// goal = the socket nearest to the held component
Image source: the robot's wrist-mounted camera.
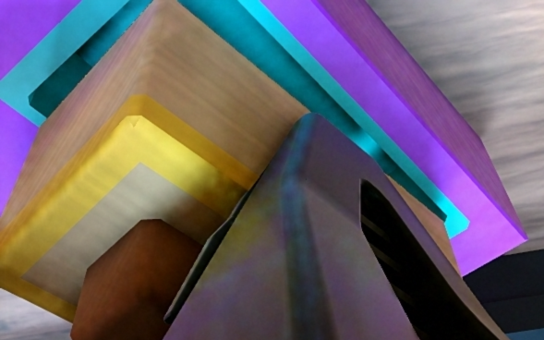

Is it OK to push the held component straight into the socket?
No. Twist the held component 5° clockwise, as seen from its back end. Then push it straight in.

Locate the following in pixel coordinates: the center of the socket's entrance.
(256, 165)

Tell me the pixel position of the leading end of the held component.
(256, 177)

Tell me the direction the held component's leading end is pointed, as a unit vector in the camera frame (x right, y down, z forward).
[-0.05, -0.63, 0.78]

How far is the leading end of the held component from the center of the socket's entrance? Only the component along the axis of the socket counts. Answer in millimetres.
3 mm

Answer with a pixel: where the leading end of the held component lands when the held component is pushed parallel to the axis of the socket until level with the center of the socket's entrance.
(256, 165)

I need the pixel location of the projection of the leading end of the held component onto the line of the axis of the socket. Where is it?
(257, 177)
